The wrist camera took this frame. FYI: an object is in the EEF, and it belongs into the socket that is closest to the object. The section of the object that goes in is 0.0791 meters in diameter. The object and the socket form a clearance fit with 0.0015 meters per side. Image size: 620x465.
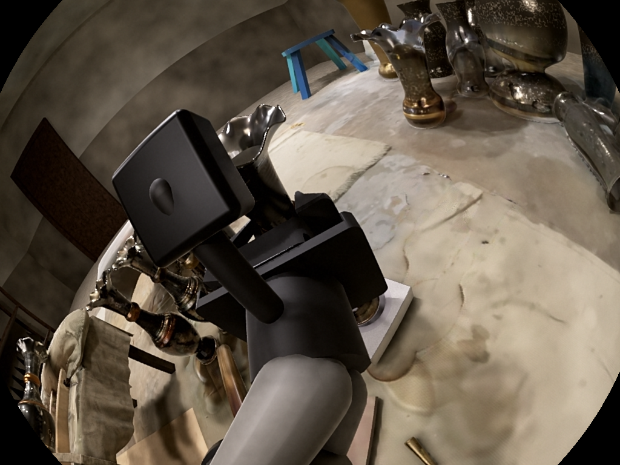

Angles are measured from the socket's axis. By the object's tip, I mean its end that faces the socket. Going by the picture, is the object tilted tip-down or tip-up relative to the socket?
tip-up
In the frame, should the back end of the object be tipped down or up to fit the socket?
up
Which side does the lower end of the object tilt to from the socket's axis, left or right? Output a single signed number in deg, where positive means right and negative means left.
-1
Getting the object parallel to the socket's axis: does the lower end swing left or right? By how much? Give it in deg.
1 degree right
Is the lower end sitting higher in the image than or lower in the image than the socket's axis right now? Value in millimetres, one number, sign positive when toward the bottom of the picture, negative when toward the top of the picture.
3
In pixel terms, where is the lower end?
(355, 302)
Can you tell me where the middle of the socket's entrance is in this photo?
(361, 303)
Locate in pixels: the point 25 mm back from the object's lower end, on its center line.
(351, 297)
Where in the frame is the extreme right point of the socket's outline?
(385, 297)
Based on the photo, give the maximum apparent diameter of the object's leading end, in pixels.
49
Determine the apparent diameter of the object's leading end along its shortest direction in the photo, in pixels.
43
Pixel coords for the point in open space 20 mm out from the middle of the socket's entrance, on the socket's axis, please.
(357, 298)
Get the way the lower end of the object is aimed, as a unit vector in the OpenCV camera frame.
[0.44, 0.56, 0.70]
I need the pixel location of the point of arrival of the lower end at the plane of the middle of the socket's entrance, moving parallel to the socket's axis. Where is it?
(358, 305)
